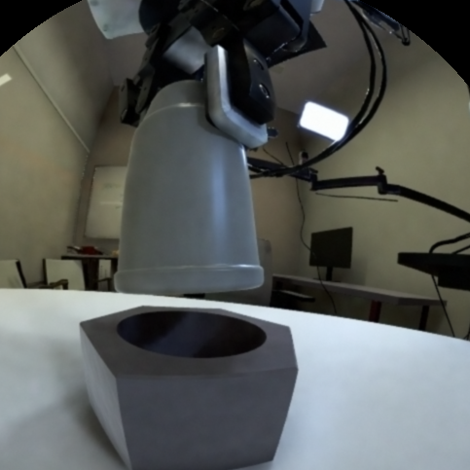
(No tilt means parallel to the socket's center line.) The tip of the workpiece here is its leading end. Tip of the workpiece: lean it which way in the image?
Left
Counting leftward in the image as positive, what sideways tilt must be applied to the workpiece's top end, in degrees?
-6°
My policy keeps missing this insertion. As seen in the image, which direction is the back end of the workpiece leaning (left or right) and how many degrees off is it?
Left, 6 degrees
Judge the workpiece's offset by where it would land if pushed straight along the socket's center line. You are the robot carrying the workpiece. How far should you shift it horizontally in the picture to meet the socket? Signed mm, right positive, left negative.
+1.5 mm
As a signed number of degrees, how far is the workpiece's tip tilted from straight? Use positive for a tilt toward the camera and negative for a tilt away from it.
+3°
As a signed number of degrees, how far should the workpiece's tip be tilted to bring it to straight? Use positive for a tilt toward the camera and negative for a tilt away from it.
-3°
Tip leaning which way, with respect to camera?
Toward the camera.
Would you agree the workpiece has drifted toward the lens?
Yes
